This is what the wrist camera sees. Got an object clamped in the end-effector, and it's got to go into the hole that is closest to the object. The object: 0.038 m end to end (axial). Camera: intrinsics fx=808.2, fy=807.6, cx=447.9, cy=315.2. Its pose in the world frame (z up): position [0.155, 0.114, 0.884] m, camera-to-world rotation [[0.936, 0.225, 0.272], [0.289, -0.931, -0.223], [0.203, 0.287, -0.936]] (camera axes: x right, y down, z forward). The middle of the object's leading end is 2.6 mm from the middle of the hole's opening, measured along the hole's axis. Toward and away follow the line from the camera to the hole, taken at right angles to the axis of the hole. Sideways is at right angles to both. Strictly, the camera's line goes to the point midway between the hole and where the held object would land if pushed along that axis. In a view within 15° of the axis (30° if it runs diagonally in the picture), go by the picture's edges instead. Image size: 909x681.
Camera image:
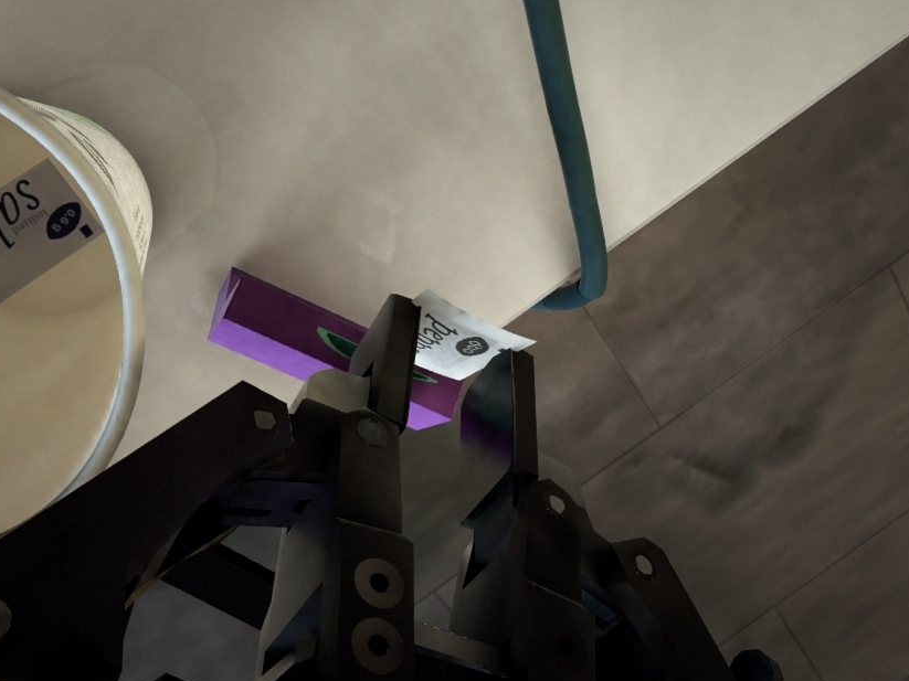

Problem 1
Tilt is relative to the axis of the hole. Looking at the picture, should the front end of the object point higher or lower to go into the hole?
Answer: higher
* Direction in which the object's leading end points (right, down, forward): [-0.42, 0.29, 0.86]
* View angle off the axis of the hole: 22°
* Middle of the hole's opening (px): (376, 362)

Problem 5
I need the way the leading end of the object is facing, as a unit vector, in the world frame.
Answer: [-0.10, -0.58, -0.81]

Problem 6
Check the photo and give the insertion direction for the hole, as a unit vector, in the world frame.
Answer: [-0.09, -0.53, -0.84]

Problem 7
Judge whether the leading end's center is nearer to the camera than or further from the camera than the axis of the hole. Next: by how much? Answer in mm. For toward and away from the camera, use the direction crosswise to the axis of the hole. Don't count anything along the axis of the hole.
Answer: Further, 8 mm

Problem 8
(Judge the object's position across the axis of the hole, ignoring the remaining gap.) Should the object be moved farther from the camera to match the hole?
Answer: No

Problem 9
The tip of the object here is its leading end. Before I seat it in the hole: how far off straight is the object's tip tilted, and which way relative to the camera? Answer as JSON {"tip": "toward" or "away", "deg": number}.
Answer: {"tip": "toward", "deg": 3}

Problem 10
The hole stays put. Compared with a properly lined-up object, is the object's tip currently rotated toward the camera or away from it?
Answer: The tip is rotated 3° toward the camera.
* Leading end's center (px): (412, 361)
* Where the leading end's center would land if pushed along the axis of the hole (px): (408, 363)
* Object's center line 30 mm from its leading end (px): (466, 328)
